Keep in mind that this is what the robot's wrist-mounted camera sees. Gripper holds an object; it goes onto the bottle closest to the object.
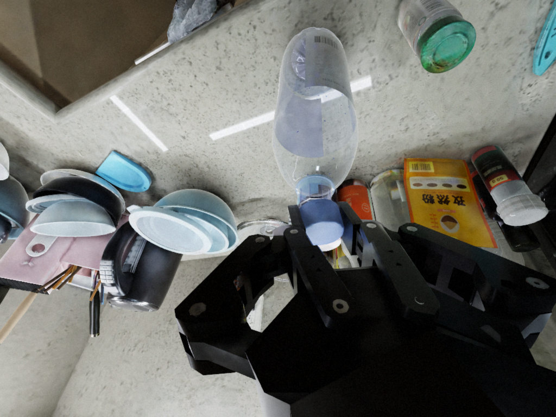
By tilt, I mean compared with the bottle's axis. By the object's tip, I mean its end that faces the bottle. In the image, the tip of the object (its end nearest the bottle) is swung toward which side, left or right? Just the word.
left
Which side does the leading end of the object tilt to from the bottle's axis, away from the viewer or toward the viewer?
Away
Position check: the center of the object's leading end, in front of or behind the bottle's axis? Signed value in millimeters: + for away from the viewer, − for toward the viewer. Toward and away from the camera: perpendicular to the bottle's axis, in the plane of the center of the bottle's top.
-1.8
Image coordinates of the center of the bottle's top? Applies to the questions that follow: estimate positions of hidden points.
(315, 207)
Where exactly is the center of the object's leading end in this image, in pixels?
(317, 212)
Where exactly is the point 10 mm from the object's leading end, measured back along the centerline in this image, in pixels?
(320, 224)
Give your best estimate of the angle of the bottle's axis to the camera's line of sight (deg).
54
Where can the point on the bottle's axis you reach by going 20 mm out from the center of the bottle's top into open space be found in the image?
(315, 231)
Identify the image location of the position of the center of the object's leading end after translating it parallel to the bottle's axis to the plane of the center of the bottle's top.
(317, 206)
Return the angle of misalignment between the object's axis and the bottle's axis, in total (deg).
9
